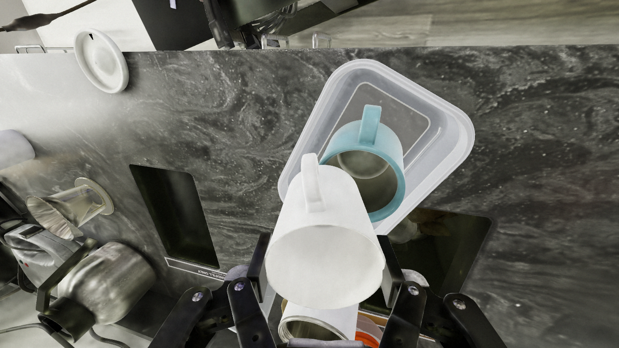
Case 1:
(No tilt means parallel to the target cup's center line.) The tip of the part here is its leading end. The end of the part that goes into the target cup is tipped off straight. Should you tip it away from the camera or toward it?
toward
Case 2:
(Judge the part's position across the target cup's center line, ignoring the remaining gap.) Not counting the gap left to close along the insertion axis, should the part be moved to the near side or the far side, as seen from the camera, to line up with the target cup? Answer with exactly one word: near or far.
near
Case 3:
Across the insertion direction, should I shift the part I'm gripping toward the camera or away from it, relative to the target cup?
I should shift it toward the camera.
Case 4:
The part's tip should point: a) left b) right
b
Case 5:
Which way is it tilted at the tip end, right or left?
left
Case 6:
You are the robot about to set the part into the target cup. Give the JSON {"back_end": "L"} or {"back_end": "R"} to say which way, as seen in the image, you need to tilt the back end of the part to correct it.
{"back_end": "L"}
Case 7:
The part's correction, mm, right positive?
26.5 mm
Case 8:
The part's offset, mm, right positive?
-26.5 mm
